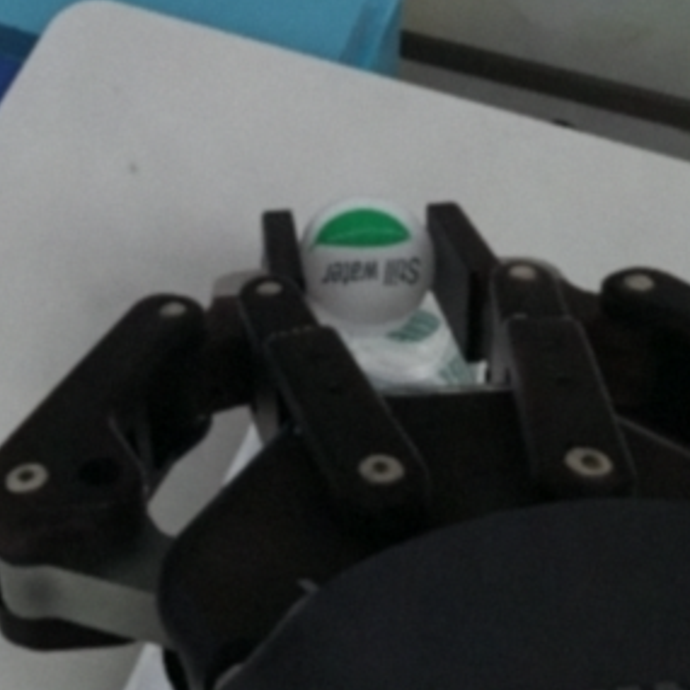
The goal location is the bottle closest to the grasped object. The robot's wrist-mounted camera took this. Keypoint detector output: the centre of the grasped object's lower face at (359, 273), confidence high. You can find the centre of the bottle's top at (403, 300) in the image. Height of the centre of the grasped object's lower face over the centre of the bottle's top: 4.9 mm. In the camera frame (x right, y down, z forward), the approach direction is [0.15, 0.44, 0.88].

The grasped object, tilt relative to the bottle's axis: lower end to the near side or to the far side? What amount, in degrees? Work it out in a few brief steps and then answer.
Lower end at (359, 273)
10 mm back along its center line: (364, 263)
If it were straight, that would be at (359, 258)
The difference has a component of 4.4 px to the near side
At about 3.95 px/mm, that's 4.4 / 3.95 = 1.1 mm
Its upper end leans asin(1.1 / 10) = 6° that way, so its lower end points to the far side
Answer: 6° to the far side
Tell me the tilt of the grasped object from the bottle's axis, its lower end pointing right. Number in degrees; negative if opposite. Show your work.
Lower end at (359, 273)
10 mm back along its center line: (364, 263)
If it were straight, that would be at (359, 258)
The difference has a component of 5.0 px right
At about 4.31 px/mm, that's 5.0 / 4.31 = 1.2 mm
Its upper end leans asin(1.2 / 10) = 7° that way, so its lower end points left
Answer: -7
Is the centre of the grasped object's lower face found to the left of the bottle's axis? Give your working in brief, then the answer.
Lower end at (359, 273), bottle at (403, 300)
Gap along the axis ≈ 4.9 mm
Pushed straight on, it lands at (359, 279)
Its miss has a component of 45.2 px left
Scale that way ≈ 4.09 px/mm
Offset = 45.2 / 4.09 = 11.1 mm
Answer: Yes
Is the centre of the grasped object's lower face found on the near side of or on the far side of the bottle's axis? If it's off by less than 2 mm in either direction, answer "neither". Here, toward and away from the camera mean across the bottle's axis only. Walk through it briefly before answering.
Lower end at (359, 273), bottle at (403, 300)
Gap along the axis ≈ 4.9 mm
Pushed straight on, it lands at (359, 279)
Its miss has a component of 16.1 px to the far side
Scale that way ≈ 3.79 px/mm
Offset = 16.1 / 3.79 = 4.2 mm
Answer: Far side
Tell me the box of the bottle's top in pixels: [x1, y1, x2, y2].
[351, 252, 456, 350]
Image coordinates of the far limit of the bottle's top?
(406, 252)
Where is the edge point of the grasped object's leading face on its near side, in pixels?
(353, 338)
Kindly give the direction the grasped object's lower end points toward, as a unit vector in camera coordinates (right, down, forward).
[0.05, 0.33, 0.94]
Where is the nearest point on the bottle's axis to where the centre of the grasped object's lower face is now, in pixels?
(404, 293)
